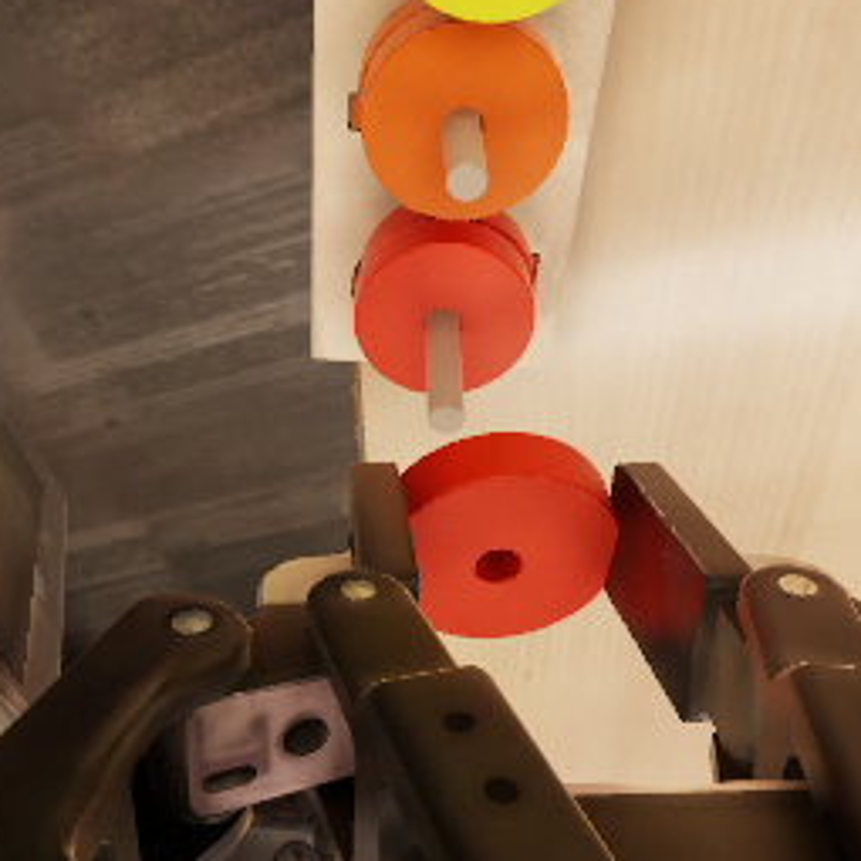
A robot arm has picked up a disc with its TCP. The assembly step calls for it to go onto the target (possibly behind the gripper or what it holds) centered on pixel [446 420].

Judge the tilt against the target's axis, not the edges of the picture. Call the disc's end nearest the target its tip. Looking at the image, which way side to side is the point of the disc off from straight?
Left
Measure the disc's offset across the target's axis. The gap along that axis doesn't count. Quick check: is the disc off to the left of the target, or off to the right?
It's off to the right.
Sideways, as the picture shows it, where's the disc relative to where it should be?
Too far right
